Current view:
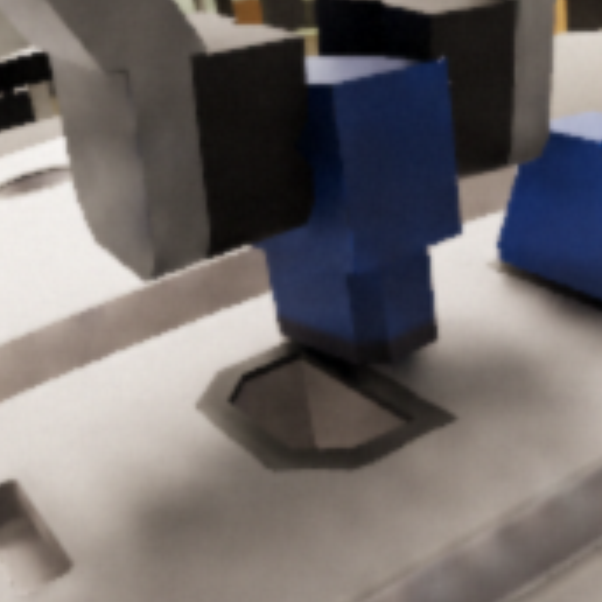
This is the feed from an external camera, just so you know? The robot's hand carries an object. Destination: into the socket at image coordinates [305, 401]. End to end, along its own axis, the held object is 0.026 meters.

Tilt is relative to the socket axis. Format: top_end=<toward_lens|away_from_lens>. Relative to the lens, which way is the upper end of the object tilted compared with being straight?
top_end=away_from_lens

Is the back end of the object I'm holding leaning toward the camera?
No.

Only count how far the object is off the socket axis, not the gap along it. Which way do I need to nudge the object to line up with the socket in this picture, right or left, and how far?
Left, 5.0 mm

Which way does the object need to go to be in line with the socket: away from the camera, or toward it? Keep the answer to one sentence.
It needs to go toward the camera.

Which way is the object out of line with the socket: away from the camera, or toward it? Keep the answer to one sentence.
It is out of line away from the camera.

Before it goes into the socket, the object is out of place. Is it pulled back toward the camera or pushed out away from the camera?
Pushed out
